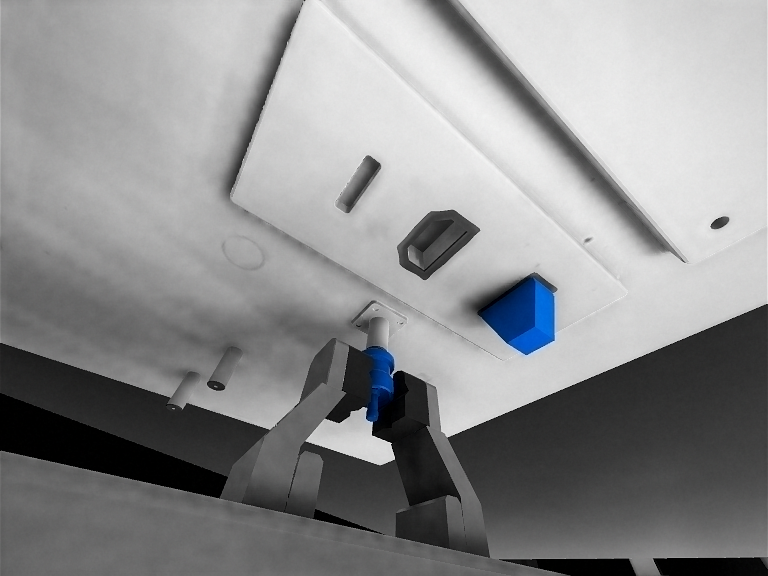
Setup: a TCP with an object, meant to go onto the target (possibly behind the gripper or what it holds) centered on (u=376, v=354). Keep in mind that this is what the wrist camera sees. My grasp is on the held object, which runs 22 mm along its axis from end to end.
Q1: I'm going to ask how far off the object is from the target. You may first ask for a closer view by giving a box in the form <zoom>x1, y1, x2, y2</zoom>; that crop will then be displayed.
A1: <zoom>300, 330, 430, 460</zoom>
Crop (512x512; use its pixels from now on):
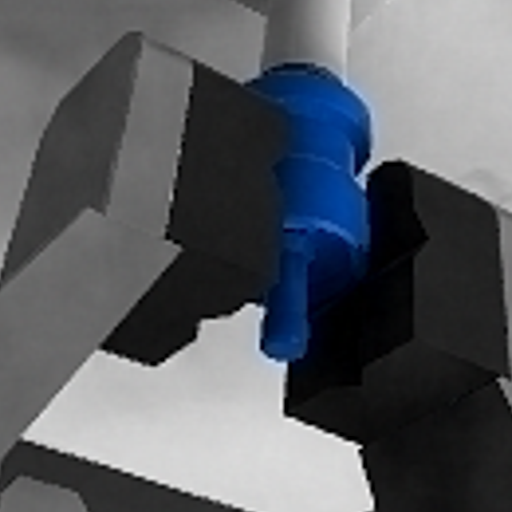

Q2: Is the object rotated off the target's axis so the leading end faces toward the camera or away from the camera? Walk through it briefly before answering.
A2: If it were straight, the object would be seen about 55° from end-on
It's seen about 51° from end-on
Its back end leans 55 - 51 = 4° toward the camera, so its leading end points away from the camera
So: away

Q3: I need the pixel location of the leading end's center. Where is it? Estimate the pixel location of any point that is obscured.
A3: (293, 121)

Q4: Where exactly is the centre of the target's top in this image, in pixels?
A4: (300, 95)

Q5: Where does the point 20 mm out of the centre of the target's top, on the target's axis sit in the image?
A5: (280, 297)

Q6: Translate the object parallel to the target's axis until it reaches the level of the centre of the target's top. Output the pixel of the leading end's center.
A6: (295, 93)

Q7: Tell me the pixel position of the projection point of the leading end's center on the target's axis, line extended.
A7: (297, 122)
